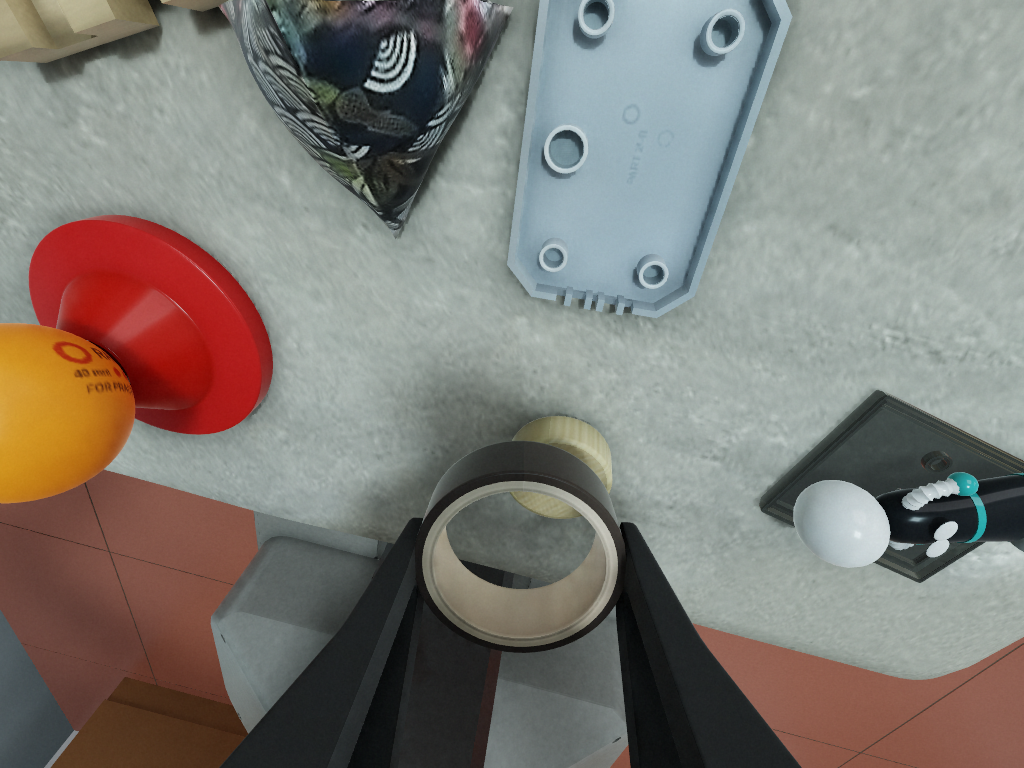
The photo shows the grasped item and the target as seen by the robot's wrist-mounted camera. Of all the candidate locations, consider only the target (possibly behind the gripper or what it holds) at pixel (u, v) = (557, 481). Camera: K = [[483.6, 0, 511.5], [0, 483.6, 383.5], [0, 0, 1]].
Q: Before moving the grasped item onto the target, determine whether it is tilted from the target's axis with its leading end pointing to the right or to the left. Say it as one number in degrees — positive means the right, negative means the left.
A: -5

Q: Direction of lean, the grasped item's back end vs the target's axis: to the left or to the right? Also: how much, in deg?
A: right, 5°

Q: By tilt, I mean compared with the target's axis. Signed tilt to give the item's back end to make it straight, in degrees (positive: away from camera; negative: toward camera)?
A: +15°

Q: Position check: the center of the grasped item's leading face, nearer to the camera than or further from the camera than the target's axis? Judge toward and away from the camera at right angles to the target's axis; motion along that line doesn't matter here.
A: nearer

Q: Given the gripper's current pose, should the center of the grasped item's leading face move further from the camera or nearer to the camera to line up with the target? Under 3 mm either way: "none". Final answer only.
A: none

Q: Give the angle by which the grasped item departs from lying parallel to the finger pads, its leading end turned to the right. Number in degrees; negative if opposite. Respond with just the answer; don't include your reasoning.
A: 0
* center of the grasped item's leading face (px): [520, 526]
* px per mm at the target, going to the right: 3.4
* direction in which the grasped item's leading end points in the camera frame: [0.03, -0.29, 0.96]
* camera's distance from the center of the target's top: 14.7 cm

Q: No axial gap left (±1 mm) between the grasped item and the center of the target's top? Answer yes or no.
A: no
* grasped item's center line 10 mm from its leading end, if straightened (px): [515, 557]
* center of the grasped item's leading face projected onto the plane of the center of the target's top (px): [529, 473]
